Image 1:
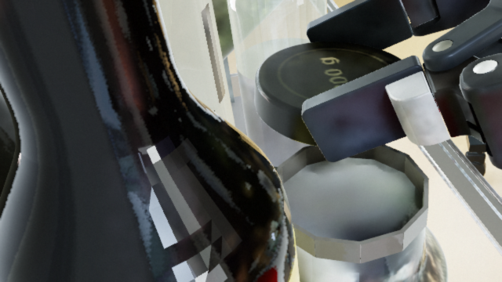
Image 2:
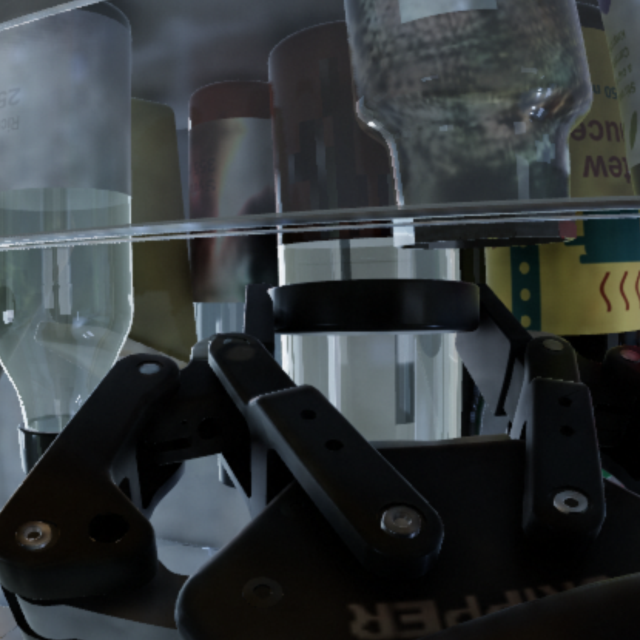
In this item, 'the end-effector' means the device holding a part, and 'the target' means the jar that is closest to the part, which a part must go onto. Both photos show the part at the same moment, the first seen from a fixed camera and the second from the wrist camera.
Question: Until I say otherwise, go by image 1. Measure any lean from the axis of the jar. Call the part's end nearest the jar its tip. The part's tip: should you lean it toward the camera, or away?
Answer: away
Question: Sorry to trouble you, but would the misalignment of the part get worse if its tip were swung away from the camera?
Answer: No
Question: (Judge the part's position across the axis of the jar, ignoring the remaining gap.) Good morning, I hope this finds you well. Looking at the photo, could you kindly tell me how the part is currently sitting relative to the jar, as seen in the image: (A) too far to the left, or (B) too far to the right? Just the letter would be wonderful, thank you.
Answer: A
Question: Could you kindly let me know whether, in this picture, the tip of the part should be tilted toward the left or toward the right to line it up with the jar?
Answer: The tip should be tilted toward the right.
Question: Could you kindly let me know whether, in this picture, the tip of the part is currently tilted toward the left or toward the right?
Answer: The tip is tilted toward the left.
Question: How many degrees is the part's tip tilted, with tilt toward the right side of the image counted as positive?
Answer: -6°
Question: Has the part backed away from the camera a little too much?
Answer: Yes
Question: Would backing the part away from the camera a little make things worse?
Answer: Yes
